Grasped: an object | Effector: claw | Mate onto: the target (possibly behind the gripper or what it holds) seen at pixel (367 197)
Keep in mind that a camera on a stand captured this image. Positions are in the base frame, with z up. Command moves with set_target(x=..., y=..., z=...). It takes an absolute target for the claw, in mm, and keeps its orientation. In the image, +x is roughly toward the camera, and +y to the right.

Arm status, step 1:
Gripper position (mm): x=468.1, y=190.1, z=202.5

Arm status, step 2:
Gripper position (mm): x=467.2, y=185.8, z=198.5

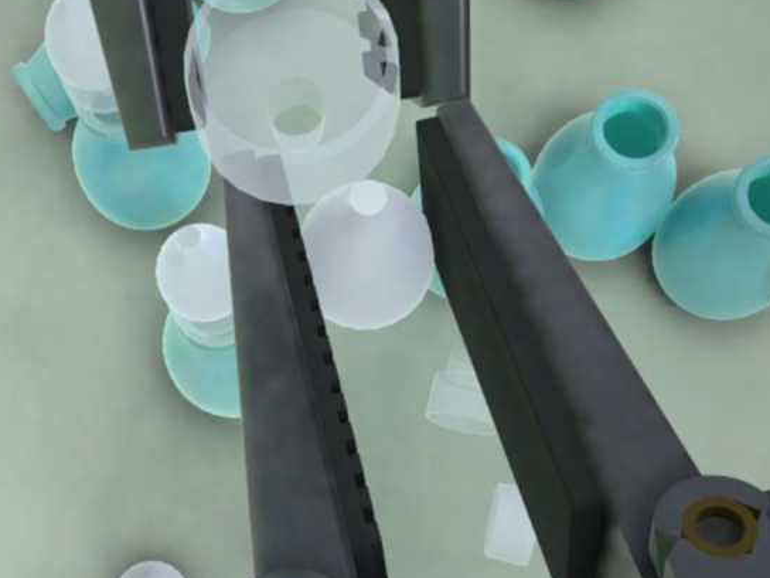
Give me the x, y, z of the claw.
x=467.2, y=185.8, z=198.5
